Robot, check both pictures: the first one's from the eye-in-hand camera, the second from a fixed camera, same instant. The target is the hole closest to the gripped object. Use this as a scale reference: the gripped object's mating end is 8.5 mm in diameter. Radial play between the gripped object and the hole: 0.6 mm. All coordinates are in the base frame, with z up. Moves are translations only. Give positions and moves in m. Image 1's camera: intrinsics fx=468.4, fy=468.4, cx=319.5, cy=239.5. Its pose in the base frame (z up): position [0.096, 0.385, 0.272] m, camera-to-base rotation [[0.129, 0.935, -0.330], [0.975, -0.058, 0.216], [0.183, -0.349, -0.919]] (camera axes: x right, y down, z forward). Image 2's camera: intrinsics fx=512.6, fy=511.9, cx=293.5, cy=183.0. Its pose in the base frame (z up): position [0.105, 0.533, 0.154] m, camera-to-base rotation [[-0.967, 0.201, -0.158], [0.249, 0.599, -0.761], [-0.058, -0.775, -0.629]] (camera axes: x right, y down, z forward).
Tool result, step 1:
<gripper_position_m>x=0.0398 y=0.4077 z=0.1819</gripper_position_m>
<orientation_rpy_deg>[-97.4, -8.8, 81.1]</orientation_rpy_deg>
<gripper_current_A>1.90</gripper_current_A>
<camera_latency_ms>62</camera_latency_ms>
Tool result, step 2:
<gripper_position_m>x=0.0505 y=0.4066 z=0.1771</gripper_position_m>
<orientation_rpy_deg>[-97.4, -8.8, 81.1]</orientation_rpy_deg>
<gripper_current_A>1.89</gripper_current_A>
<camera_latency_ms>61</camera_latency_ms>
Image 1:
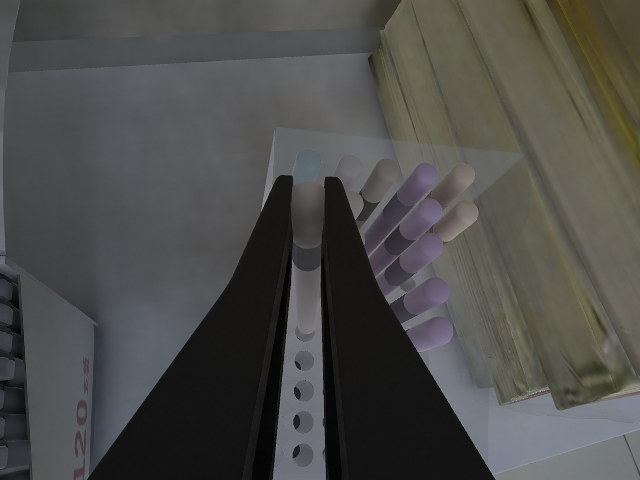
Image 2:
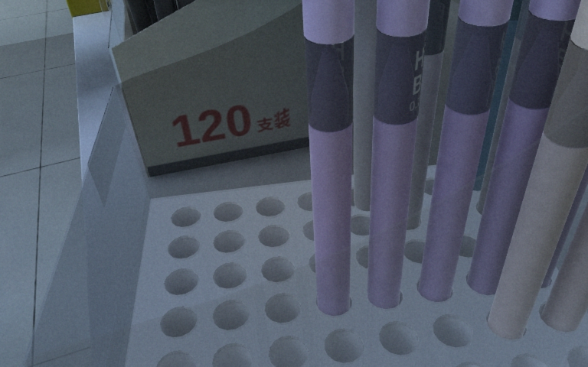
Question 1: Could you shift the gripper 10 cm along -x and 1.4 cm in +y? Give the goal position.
x=-0.0495 y=0.4206 z=0.1771

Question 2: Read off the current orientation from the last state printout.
[-97.4, -8.8, 81.1]

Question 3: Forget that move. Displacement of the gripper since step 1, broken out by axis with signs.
x=0.0107 y=-0.0011 z=-0.0048
